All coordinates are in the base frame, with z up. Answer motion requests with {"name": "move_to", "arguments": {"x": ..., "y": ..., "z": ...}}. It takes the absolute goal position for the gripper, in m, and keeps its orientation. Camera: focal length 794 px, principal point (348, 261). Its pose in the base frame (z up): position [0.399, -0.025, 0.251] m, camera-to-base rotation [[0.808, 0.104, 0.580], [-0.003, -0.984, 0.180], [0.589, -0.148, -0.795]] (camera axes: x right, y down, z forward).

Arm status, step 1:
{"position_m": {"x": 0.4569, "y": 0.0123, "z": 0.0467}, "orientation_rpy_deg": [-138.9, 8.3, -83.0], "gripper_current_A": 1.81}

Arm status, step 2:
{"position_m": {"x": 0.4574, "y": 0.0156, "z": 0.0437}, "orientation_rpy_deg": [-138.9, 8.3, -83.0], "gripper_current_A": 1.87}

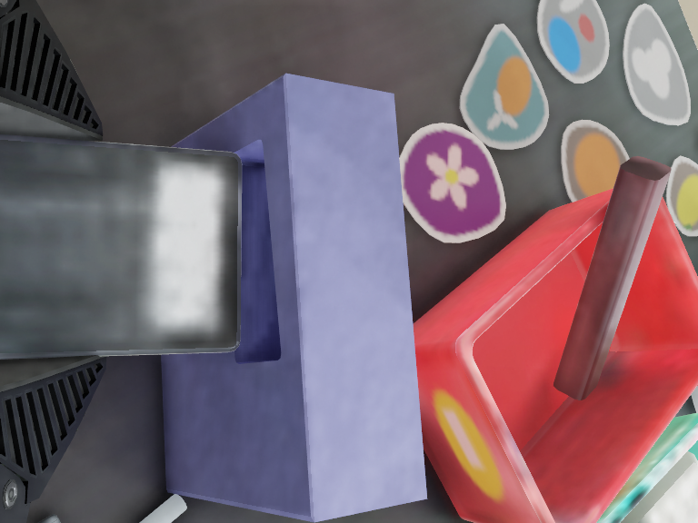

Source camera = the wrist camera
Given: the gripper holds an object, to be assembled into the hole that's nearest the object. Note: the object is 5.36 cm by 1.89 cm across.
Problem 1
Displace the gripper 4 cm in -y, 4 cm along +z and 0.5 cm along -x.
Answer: {"name": "move_to", "arguments": {"x": 0.4524, "y": -0.0244, "z": 0.0837}}
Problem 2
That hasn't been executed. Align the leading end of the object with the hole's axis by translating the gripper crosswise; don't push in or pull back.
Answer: {"name": "move_to", "arguments": {"x": 0.4575, "y": 0.0145, "z": 0.0496}}
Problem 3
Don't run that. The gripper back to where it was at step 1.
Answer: {"name": "move_to", "arguments": {"x": 0.4569, "y": 0.0123, "z": 0.0467}}
